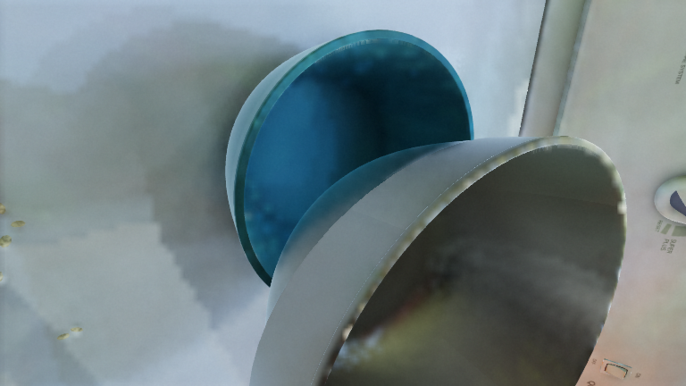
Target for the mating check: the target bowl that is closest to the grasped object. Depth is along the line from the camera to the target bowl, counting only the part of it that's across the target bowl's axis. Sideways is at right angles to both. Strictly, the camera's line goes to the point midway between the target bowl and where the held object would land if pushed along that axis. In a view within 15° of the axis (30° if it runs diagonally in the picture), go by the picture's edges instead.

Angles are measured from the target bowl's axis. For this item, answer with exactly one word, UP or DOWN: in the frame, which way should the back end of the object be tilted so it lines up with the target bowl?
DOWN

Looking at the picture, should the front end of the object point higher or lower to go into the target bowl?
higher

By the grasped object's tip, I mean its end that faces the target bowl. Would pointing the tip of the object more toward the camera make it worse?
No

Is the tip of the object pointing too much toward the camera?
No
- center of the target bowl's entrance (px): (377, 185)
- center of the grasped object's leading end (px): (366, 261)
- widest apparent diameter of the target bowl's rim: 276 px
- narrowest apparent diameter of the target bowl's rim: 209 px
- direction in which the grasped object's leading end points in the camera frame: [-0.52, -0.28, 0.80]
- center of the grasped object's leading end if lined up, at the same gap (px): (400, 197)
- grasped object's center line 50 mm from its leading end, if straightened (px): (470, 348)
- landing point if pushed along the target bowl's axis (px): (346, 244)
